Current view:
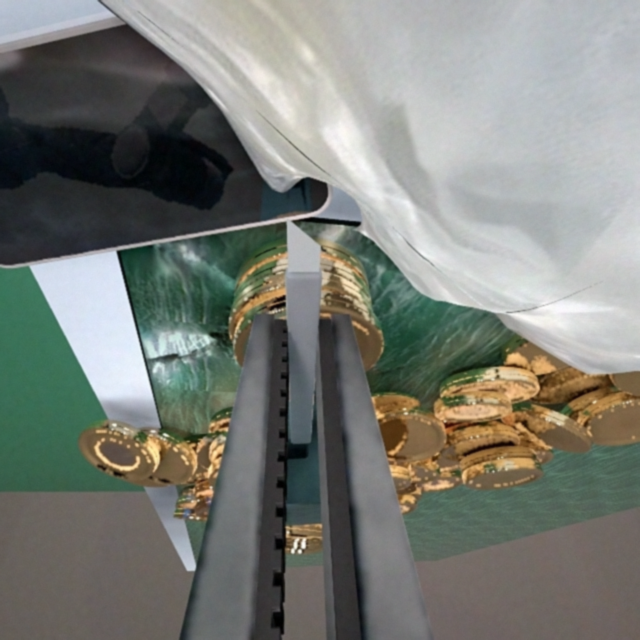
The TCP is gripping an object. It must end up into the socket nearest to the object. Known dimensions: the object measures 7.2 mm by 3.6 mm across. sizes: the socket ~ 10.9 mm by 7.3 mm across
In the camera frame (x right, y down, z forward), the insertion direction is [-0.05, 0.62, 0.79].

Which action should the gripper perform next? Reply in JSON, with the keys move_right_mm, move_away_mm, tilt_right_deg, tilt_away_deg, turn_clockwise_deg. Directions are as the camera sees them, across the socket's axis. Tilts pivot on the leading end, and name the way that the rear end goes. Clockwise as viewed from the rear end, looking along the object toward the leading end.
{"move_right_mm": -2.6, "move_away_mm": -2.0, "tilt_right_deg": 0, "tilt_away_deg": -2, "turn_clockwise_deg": -1}
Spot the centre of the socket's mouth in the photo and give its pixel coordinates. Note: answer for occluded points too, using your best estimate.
(293, 448)
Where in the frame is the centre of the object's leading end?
(300, 439)
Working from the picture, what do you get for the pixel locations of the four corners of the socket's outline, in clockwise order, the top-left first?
(278, 439), (308, 438), (309, 458), (278, 459)
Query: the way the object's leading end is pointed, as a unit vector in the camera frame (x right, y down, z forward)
[-0.05, 0.64, 0.77]
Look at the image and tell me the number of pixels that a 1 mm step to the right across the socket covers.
2.7
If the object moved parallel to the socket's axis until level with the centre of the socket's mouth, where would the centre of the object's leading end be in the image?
(300, 443)
